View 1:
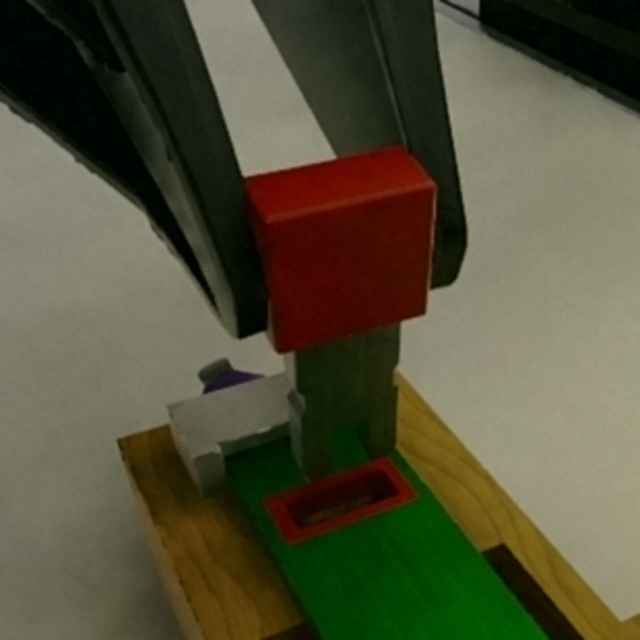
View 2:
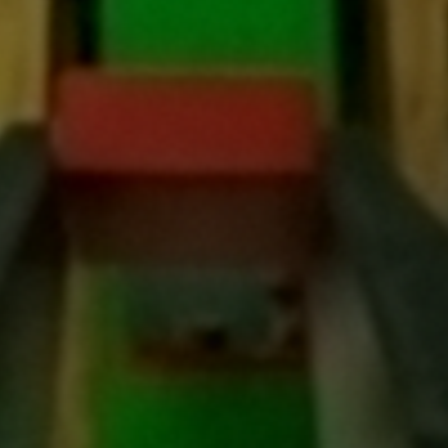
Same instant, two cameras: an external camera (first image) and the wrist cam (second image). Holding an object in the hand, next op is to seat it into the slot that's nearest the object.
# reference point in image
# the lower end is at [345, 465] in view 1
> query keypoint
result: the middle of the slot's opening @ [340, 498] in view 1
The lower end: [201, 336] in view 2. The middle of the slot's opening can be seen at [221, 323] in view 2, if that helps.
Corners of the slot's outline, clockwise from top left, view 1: [283, 503], [380, 470], [397, 493], [298, 528]
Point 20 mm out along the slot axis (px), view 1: [330, 399]
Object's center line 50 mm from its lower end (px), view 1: [338, 195]
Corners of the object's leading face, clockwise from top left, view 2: [135, 321], [267, 323], [267, 352], [134, 350]
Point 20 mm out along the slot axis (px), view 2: [216, 288]
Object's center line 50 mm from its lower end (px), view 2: [189, 130]
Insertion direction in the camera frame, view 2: [0.05, 0.35, 0.93]
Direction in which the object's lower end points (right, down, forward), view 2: [0.03, 0.51, 0.86]
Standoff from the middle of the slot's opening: 4.6 mm
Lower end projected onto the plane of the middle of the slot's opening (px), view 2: [202, 343]
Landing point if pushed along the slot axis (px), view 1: [347, 486]
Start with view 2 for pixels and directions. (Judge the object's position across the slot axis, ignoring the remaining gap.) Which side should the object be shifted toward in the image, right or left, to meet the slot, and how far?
Right, 2.1 mm
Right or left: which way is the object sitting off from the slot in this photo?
left
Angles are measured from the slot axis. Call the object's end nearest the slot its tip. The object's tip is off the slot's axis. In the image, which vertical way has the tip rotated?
Down
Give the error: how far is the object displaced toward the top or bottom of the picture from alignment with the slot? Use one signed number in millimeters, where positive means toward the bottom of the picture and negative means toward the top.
+2.2 mm
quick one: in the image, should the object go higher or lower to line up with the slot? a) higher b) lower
a
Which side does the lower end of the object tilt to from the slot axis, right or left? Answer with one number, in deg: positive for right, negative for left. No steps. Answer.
-1.0
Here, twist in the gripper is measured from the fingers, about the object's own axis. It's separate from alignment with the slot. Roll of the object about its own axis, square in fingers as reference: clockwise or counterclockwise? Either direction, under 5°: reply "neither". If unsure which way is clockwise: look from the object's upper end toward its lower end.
neither
